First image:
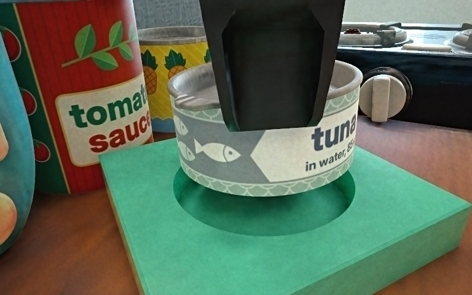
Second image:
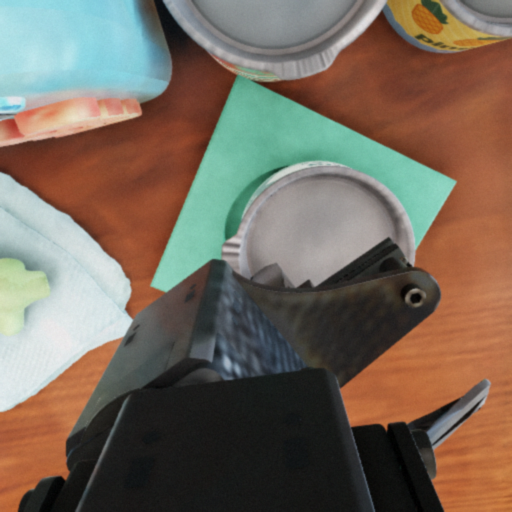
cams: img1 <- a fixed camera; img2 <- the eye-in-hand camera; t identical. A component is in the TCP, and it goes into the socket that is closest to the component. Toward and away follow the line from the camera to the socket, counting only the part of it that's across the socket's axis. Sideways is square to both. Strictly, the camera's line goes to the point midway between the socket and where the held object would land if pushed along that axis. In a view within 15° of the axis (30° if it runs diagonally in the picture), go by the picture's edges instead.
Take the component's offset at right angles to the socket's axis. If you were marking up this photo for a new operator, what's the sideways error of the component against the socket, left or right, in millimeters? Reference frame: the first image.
Right, 0.7 mm
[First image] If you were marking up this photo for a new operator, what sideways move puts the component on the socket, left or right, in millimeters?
Left, 0.7 mm
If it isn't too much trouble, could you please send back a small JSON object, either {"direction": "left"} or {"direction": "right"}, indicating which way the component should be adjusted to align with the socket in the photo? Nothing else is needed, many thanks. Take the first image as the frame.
{"direction": "left"}
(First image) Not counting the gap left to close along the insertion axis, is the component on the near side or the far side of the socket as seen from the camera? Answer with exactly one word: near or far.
far
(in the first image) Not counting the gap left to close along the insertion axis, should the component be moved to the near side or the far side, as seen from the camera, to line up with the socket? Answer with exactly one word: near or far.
near
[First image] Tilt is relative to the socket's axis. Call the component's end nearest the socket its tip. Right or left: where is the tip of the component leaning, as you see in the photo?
right
